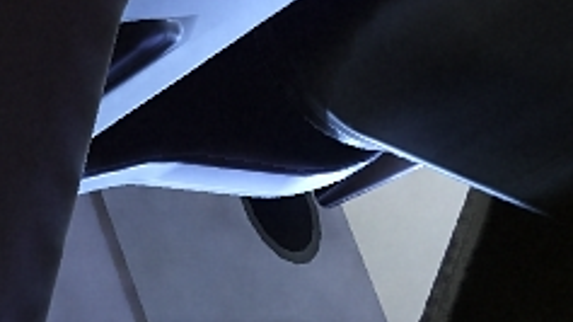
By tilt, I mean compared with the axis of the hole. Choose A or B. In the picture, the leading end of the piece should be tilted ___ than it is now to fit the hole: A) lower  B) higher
B
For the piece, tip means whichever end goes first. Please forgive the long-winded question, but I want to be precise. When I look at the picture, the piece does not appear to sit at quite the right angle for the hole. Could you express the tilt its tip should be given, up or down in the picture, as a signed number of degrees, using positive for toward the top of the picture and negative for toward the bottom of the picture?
+6°
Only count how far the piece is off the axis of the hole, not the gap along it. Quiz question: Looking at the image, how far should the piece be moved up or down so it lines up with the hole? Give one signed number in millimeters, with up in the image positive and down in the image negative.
+1 mm
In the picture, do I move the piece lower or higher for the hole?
Move it higher in the picture.
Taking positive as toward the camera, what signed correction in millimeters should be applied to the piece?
+4 mm
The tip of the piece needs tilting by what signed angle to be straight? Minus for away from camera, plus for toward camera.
+6°
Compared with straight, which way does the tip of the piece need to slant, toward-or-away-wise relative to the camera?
Toward the camera
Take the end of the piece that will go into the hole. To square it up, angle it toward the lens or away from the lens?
Toward the lens
